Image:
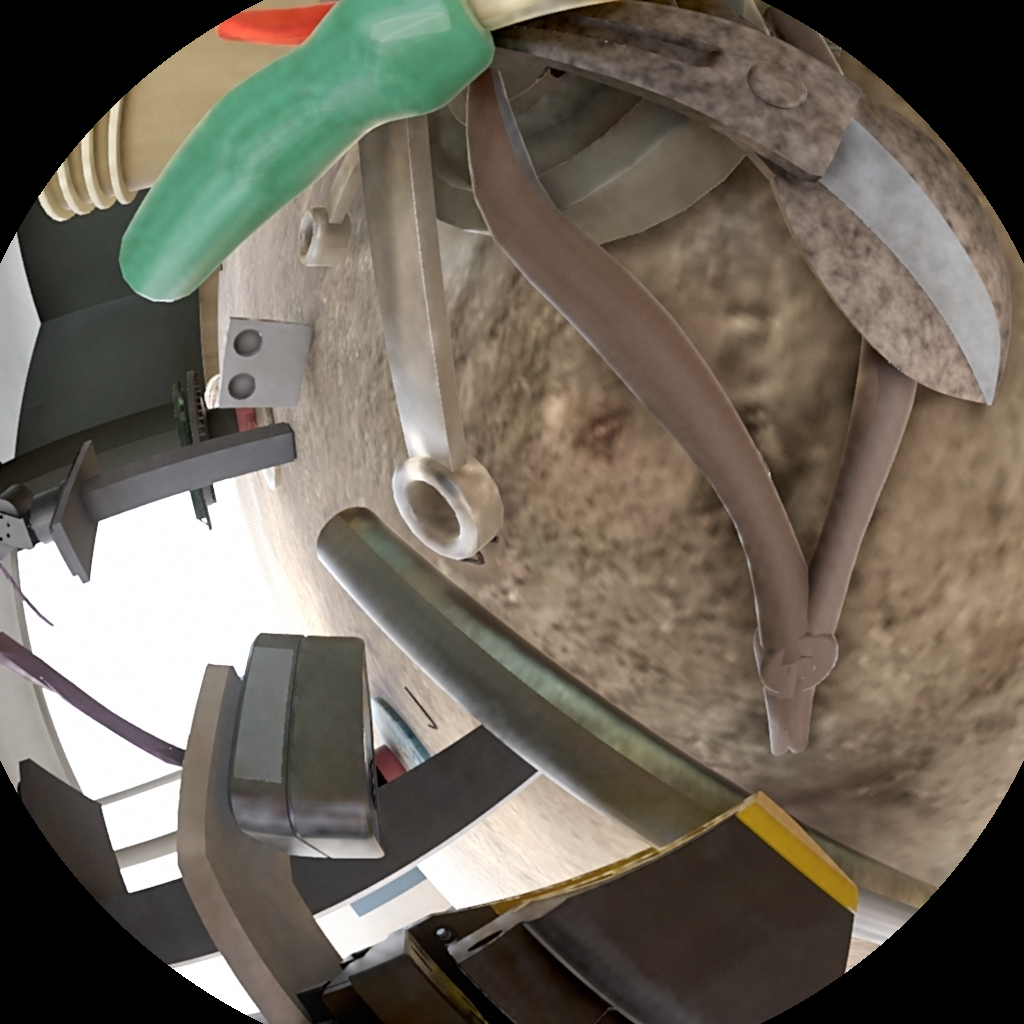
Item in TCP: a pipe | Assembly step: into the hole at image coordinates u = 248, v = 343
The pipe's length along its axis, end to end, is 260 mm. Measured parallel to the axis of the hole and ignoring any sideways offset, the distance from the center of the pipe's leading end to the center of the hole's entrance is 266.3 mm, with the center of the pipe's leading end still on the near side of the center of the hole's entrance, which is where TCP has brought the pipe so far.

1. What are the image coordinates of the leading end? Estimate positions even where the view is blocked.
(346, 535)

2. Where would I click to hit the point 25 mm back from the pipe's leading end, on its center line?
(386, 575)

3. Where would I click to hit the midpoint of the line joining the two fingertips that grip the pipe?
(731, 823)

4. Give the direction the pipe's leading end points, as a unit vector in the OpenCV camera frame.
[-0.76, -0.49, 0.43]

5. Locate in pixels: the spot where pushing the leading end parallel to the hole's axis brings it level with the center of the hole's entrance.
(245, 360)

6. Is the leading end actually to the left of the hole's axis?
Yes

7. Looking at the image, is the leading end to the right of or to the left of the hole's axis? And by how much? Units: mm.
7 mm left

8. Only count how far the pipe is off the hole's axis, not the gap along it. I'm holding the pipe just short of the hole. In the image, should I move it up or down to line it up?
up

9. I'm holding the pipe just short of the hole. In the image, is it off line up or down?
down

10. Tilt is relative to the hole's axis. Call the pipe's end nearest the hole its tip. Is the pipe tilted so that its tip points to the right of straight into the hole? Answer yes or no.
no

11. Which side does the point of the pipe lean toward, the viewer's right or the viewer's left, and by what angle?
The viewer's left, 8°
